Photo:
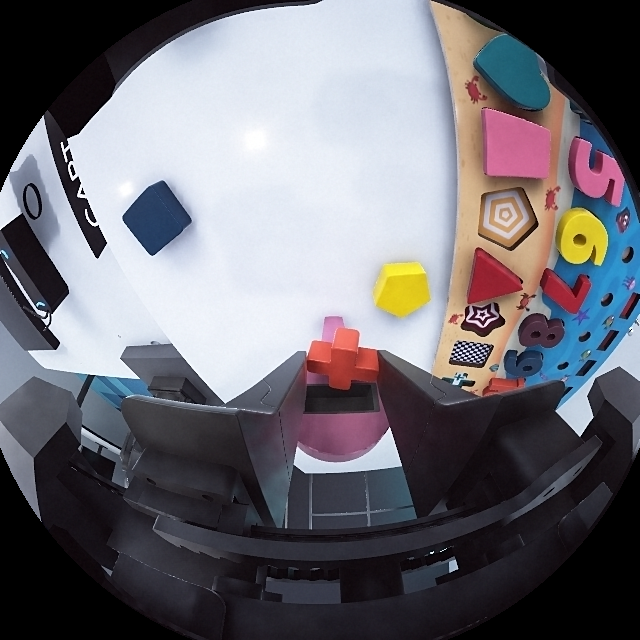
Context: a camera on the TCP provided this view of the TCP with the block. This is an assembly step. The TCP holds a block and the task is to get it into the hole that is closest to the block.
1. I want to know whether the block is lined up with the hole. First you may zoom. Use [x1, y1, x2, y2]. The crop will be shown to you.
[260, 300, 410, 450]
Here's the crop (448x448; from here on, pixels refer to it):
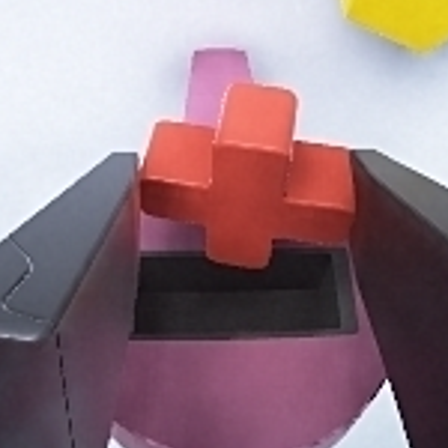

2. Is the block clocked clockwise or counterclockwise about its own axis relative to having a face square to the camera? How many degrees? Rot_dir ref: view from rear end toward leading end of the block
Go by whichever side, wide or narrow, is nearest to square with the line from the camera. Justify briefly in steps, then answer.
Across its leading end, its midline runs from (211, 232) to (269, 242)
Square to the camera, that would run from (211, 233) to (270, 241)
So it's rolled about 1° clockwise
Final answer: Clockwise, 1°

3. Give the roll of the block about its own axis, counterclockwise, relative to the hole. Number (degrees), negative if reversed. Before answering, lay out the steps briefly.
Across its leading end, its midline runs from (211, 232) to (269, 242)
Matched to the hole, that would run from (211, 237) to (270, 236)
So it's rolled about 12° clockwise
Final answer: -12

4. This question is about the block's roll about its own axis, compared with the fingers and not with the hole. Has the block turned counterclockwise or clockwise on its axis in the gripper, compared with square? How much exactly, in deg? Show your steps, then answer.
Across its leading end, its midline runs from (211, 232) to (269, 242)
Square in the fingers, that would run from (211, 237) to (270, 236)
So it's rolled about 12° clockwise
Final answer: Clockwise, 12°

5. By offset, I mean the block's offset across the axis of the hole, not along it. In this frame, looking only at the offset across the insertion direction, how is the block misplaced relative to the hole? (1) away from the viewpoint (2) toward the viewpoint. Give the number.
1

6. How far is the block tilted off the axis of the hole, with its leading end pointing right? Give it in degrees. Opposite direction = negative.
0
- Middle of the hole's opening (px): (233, 293)
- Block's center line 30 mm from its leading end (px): (256, 127)
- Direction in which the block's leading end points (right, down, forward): [-0.01, 0.71, 0.70]
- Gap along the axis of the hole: 4.4 mm
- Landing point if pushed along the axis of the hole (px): (238, 250)
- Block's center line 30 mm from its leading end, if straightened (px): (255, 127)
